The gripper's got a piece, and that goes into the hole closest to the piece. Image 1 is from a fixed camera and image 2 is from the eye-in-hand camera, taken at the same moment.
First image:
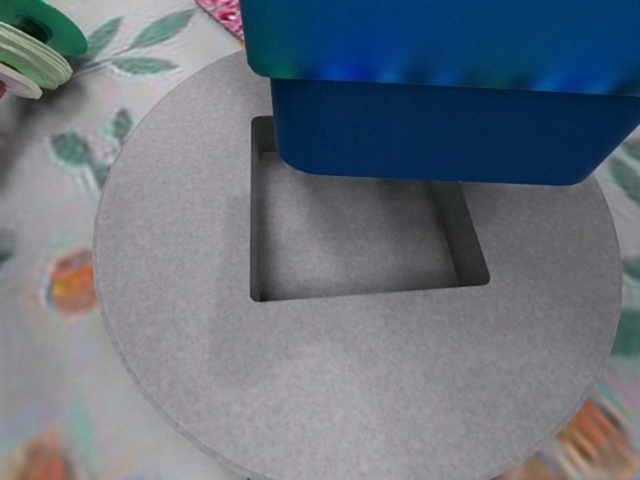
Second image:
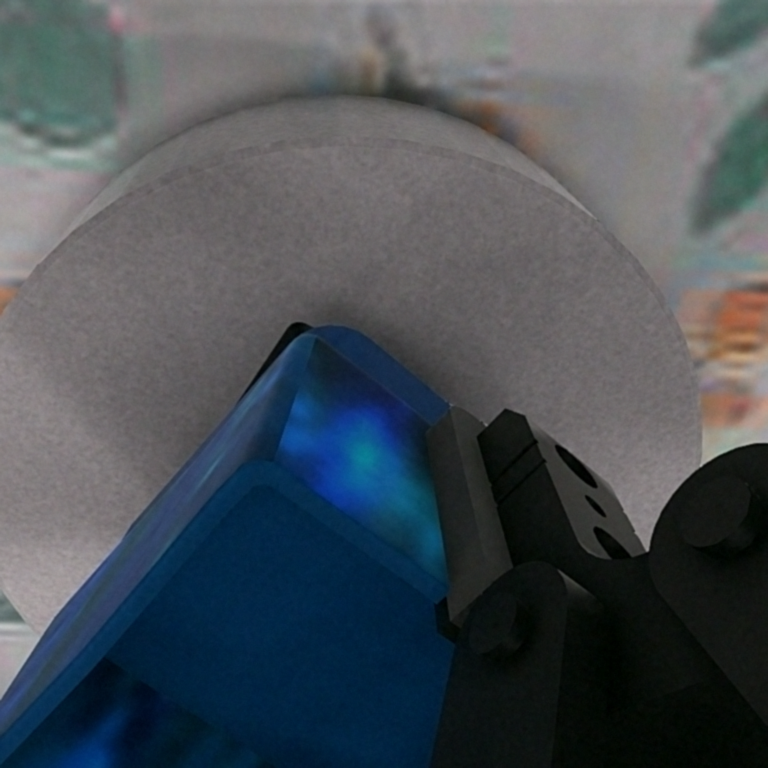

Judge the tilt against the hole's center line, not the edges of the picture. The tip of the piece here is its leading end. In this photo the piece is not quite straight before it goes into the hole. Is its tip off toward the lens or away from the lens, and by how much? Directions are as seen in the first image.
Toward the lens, 9°
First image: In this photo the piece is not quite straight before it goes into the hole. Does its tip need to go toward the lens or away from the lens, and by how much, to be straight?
Away from the lens, 9°
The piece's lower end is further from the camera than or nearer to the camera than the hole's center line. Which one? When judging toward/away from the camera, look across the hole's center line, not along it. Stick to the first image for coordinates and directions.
Further
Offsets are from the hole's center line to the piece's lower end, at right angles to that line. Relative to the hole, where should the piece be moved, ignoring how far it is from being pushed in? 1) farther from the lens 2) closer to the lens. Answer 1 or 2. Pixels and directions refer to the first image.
2
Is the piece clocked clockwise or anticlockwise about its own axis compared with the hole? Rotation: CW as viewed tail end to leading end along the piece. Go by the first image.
Clockwise
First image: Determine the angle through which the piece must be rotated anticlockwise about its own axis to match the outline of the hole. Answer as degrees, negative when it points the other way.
7
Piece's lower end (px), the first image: (415, 88)
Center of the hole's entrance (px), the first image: (357, 189)
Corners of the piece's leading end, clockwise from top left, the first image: (294, 23), (505, 34), (606, 189), (270, 174)
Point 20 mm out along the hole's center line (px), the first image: (368, 141)
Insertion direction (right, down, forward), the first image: [-0.02, 0.42, 0.91]
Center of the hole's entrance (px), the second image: (347, 508)
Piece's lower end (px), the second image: (351, 545)
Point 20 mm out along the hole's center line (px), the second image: (352, 576)
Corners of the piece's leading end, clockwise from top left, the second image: (326, 301), (607, 534), (370, 739), (103, 555)
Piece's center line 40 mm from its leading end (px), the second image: (327, 733)
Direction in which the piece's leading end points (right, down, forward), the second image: [0.03, -0.37, 0.93]
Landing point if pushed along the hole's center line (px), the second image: (343, 452)
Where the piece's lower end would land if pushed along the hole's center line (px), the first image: (389, 165)
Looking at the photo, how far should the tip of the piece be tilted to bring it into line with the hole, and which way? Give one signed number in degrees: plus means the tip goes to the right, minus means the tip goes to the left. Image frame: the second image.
-6°
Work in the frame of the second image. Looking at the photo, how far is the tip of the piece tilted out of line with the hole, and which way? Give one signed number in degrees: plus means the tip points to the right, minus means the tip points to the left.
6°
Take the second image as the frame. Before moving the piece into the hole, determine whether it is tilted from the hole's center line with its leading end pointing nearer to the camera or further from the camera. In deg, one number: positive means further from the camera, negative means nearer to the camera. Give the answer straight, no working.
7
